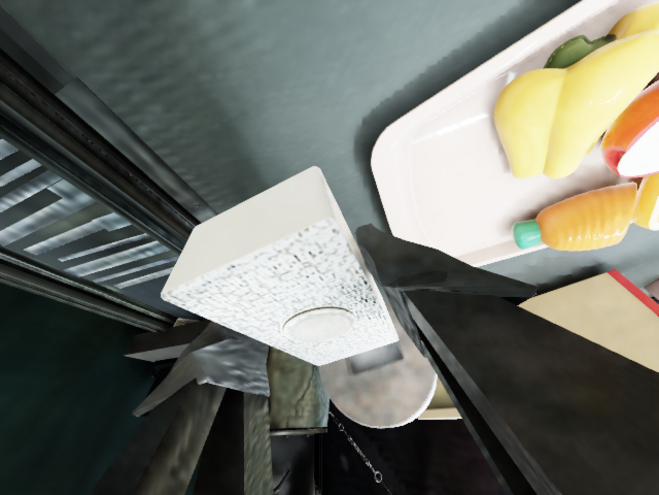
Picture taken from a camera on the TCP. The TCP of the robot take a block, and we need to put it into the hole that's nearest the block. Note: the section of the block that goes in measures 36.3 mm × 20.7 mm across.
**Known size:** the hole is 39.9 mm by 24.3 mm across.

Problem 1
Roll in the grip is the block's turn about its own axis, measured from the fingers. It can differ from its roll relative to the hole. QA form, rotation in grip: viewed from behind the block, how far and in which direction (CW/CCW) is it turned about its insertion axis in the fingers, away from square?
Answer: 2° CW
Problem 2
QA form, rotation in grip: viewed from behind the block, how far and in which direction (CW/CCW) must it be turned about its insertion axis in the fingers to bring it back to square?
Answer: 2° CCW
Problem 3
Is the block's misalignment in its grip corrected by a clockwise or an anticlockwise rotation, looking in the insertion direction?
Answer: Anticlockwise
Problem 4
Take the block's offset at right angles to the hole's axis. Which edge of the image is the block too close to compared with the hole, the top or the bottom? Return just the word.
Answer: bottom
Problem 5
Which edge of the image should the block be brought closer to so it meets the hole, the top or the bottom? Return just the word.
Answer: top
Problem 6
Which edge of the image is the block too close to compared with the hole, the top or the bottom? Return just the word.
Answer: bottom
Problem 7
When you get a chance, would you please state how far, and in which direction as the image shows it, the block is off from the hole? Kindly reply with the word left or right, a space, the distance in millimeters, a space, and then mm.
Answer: right 7.4 mm
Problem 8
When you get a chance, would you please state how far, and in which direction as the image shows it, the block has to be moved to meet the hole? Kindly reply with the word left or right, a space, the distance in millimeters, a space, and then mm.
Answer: left 7.4 mm
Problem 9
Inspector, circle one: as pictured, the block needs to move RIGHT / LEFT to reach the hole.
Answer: Left
